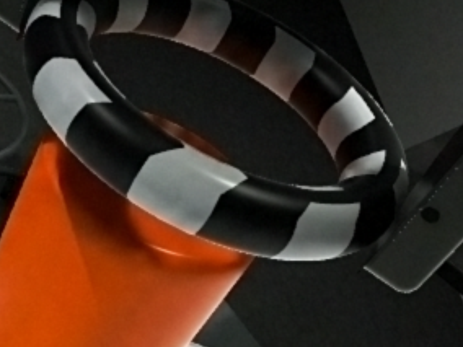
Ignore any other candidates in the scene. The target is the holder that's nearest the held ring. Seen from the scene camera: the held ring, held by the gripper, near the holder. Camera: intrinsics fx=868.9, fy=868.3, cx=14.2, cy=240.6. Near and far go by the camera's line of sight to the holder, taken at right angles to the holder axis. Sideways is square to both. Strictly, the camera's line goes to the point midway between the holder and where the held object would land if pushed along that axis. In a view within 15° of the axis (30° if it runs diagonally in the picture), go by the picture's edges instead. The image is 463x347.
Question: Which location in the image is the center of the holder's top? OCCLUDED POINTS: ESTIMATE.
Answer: [161, 172]
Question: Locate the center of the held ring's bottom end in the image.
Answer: [201, 129]
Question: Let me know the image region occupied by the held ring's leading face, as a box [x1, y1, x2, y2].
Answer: [24, 21, 372, 267]
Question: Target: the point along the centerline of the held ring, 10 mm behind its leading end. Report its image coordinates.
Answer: [234, 75]
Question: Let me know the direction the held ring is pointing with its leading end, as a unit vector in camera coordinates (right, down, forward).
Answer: [-0.33, 0.69, 0.64]
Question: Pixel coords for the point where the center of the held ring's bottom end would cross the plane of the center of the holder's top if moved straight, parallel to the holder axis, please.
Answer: [164, 192]
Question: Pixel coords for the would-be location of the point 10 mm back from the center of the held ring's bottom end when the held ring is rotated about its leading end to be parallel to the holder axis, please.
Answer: [233, 75]
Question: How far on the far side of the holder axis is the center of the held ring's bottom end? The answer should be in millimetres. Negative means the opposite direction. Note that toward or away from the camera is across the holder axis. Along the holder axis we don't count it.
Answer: -5
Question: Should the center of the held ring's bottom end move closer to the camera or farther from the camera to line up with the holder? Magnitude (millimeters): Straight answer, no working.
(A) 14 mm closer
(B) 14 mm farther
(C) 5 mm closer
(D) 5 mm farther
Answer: D
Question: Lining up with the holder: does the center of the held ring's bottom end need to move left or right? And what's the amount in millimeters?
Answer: Left, 2 mm
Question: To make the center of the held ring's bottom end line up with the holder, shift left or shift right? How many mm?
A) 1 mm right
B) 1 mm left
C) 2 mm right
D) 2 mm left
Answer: D
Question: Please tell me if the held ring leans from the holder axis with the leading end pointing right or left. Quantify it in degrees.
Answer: 0 degrees
